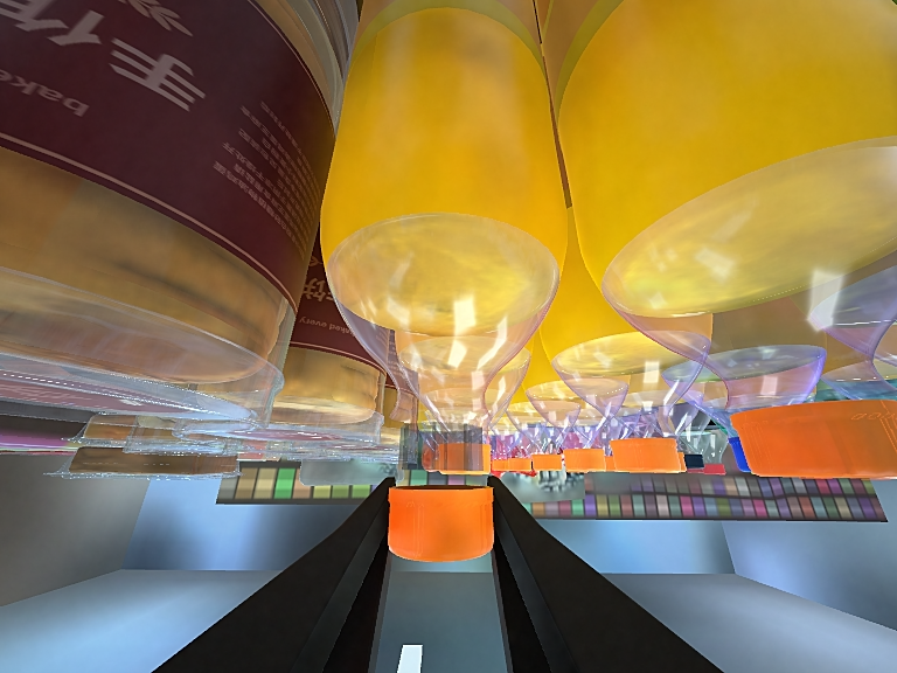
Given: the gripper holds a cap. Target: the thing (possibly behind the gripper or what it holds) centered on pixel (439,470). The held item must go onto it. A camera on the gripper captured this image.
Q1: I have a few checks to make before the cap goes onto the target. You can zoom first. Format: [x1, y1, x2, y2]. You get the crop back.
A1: [370, 410, 540, 580]
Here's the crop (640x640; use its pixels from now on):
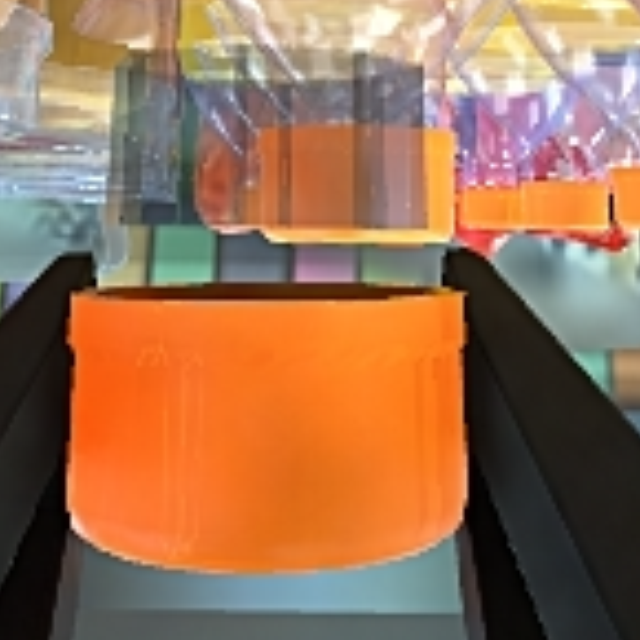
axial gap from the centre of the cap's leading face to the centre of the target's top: 0.5 cm
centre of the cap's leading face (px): [268, 291]
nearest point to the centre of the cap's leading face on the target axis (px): [262, 292]
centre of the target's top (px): [263, 227]
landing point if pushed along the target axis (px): [269, 227]
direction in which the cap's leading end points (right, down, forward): [0.00, -0.92, 0.38]
